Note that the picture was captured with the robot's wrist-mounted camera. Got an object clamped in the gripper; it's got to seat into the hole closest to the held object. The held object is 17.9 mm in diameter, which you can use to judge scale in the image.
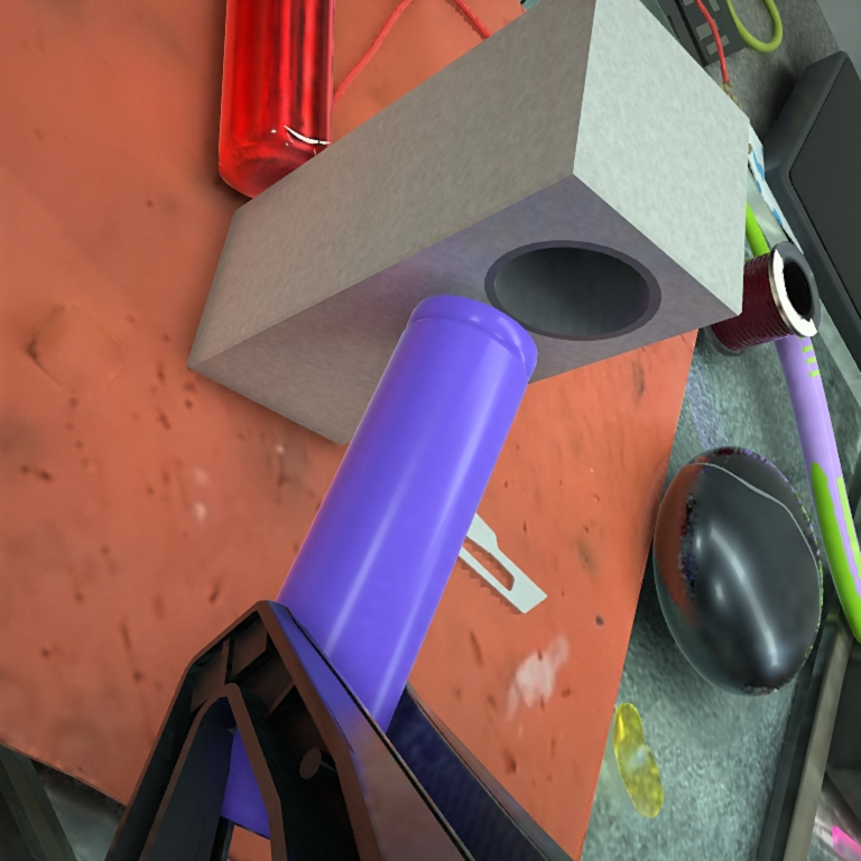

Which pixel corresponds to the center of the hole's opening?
[571, 294]
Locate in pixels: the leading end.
[477, 331]
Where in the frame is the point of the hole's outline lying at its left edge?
[494, 283]
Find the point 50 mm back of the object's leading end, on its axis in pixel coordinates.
[323, 679]
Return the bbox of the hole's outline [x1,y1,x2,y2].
[494, 247, 650, 335]
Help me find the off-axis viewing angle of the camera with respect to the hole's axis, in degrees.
56°
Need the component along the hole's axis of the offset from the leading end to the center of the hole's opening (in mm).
4.3 mm
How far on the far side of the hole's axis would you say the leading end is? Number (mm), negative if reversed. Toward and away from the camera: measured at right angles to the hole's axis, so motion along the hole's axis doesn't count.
+5.4
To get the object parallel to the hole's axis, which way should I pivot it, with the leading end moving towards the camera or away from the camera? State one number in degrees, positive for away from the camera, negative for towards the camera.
+1
